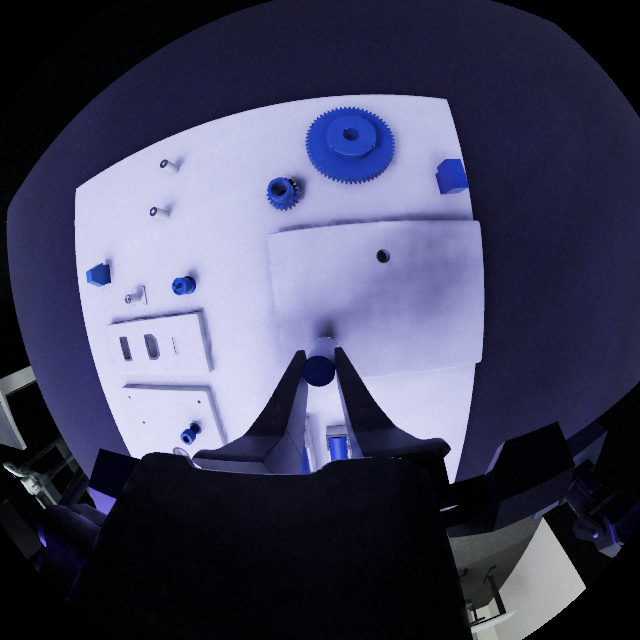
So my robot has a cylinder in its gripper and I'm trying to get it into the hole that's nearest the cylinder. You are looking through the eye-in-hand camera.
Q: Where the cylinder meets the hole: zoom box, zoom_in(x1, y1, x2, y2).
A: zoom_in(280, 310, 380, 410)
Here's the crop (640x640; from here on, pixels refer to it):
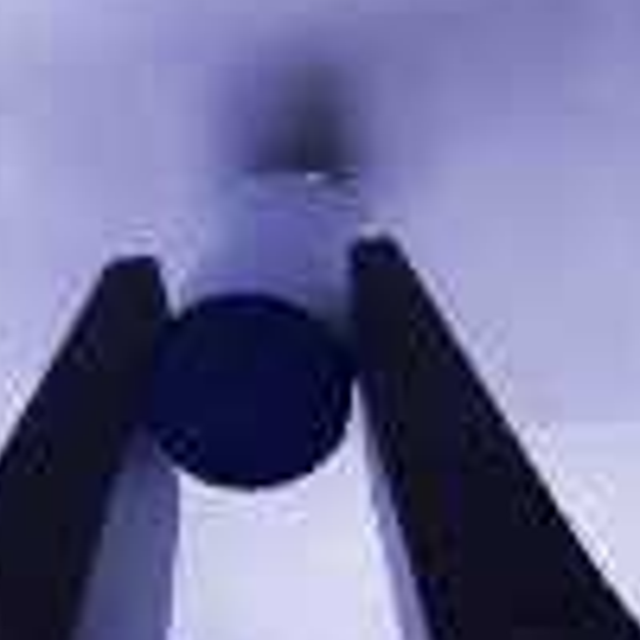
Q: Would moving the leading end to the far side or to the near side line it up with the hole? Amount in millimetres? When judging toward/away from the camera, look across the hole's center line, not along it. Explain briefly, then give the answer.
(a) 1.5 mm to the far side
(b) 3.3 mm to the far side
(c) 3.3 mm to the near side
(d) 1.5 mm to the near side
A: Leading end at (289, 245), hole at (290, 246)
Gap along the axis ≈ 4.4 mm
Pushed straight in, it lands at (291, 233)
Its miss has a component of 13.6 px to the near side
Scale that way ≈ 8.91 px/mm
Offset = 13.6 / 8.91 = 1.5 mm
Answer: a
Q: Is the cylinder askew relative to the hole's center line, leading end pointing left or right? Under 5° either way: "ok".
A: ok
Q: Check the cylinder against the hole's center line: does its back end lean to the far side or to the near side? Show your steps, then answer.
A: Leading end at (289, 245)
30 mm back along its center line: (268, 325)
If it were straight, that would be at (274, 352)
The difference has a component of 25.9 px to the near side
At about 10.7 px/mm, that's 25.9 / 10.7 = 2.4 mm
Its back end leans asin(2.4 / 30) = 5° that way, so its leading end points to the far side
Answer: Near side
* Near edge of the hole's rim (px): (301, 171)
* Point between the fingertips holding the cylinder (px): (241, 287)
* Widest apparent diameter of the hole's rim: 158 px
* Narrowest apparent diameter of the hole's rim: 147 px
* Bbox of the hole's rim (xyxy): [211, 171, 369, 319]
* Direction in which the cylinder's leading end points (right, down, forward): [0.08, -0.12, 0.99]
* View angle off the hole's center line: 18°
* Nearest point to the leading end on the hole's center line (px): (288, 259)
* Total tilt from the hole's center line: 5°
